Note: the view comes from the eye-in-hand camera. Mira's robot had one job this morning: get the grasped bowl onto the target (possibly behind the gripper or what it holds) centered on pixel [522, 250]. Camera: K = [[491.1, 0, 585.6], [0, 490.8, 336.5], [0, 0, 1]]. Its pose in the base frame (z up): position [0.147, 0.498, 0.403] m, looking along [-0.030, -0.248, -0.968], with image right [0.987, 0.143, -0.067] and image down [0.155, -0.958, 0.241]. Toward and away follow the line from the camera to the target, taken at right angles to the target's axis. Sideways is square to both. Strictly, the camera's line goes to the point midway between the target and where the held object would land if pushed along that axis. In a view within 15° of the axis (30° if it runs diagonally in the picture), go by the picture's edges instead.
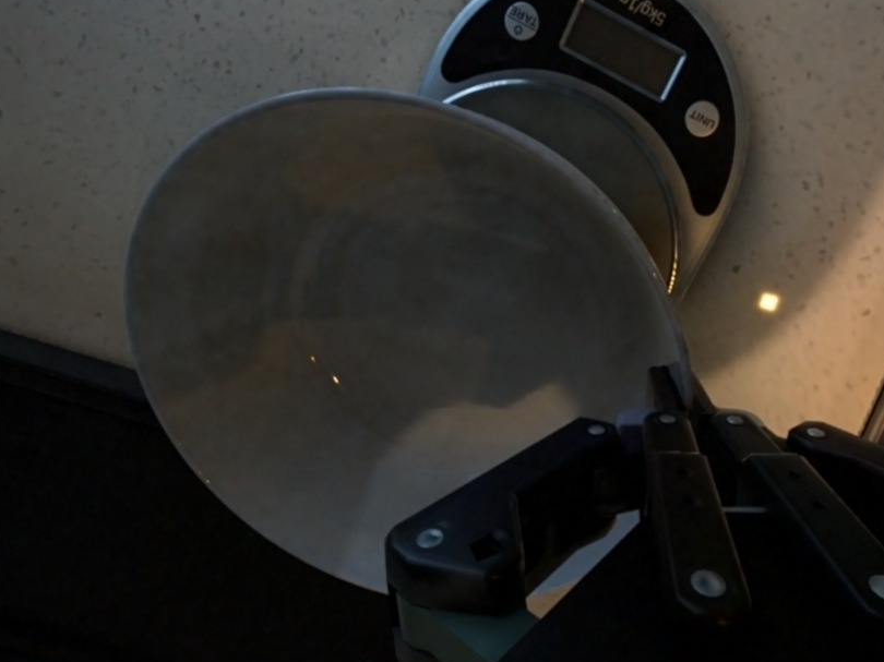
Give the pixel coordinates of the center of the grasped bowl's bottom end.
[472, 323]

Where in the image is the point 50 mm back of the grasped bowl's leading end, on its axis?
[426, 379]

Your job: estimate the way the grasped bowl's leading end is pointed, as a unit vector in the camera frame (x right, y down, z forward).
[0.10, -0.41, 0.91]

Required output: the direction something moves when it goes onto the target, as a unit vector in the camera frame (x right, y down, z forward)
[0.07, -0.24, 0.97]

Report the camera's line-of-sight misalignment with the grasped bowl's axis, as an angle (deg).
29°

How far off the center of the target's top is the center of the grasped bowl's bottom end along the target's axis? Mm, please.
Hard to tell when looking along the axis: about 0 to 21 mm. A side view would settle it.

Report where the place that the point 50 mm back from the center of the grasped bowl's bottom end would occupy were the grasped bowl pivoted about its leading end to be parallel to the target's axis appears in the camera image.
[428, 355]

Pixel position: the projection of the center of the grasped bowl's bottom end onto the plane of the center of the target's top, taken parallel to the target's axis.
[483, 315]

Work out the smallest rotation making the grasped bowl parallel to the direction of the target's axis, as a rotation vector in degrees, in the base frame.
[-10, 1, 0]

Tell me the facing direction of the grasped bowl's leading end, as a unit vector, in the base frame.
[0.01, 0.18, -0.98]

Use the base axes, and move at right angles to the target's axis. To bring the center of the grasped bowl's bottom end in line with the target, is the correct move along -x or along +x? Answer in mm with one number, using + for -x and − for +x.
-15.1

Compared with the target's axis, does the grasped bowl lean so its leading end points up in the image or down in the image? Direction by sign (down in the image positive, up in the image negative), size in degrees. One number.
-8

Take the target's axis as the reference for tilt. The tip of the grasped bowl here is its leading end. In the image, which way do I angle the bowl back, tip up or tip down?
Tip down

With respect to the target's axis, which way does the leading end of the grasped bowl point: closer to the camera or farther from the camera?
closer

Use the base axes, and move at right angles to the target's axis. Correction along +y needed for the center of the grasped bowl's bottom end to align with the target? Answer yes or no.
yes

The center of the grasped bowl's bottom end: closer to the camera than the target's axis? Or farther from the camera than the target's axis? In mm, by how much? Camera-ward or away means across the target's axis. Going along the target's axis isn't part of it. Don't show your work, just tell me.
farther, 32.0 mm

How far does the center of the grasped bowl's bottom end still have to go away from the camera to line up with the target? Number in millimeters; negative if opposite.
-32.0
